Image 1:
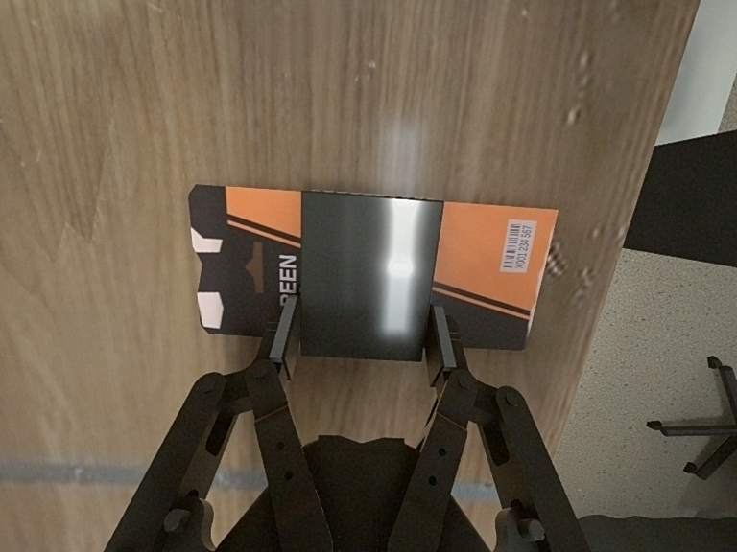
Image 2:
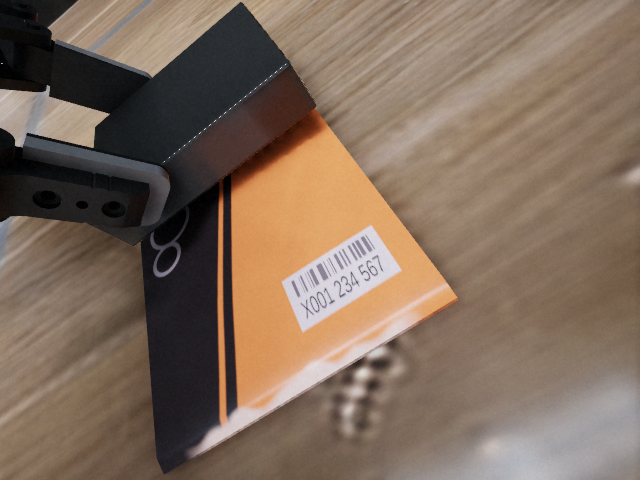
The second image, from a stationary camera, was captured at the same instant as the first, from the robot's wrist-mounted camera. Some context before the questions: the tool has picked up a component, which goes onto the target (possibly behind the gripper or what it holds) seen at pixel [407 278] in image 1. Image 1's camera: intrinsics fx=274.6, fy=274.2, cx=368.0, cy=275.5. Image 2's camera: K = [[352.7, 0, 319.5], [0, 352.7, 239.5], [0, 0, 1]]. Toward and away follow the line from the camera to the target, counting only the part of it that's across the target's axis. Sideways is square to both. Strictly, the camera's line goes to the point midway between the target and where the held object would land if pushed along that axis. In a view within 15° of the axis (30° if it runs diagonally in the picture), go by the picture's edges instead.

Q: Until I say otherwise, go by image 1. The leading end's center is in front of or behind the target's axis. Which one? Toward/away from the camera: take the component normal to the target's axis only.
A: in front

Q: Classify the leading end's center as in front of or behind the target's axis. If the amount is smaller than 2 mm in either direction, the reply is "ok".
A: in front

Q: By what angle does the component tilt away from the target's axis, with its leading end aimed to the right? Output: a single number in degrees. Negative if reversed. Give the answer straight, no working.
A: 1

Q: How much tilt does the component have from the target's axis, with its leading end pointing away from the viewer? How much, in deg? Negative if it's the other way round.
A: -1

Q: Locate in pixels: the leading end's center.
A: (366,274)

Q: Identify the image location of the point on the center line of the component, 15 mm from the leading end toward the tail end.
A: (366,282)

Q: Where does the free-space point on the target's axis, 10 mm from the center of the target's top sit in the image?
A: (410,282)

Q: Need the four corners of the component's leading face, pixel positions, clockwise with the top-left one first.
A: (308,190), (435,199), (415,345), (306,339)

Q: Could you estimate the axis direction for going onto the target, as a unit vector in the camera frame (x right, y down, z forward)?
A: [-0.03, -0.26, 0.97]

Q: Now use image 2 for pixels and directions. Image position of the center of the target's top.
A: (223,182)

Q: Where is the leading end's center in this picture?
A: (206,134)

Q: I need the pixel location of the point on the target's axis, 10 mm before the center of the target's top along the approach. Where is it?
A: (206,167)

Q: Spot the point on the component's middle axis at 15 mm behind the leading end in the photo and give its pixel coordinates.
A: (179,108)

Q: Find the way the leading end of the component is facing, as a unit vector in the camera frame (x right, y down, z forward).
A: [0.46, 0.45, 0.77]

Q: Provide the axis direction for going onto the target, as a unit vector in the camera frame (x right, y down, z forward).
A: [0.44, 0.45, 0.78]

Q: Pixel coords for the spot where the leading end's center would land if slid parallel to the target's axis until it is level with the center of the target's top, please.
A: (217,144)

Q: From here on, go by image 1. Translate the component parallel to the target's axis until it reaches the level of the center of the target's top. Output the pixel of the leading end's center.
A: (366,271)

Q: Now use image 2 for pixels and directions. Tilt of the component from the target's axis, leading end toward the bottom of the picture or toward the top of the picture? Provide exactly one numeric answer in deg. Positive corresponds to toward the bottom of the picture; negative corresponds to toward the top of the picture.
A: -1

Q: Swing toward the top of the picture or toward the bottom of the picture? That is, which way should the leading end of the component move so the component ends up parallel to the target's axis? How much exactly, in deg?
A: down, 1°

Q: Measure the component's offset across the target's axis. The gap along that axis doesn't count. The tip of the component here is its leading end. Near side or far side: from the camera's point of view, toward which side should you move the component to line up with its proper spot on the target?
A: Near side

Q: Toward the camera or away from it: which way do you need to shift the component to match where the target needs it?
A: Toward
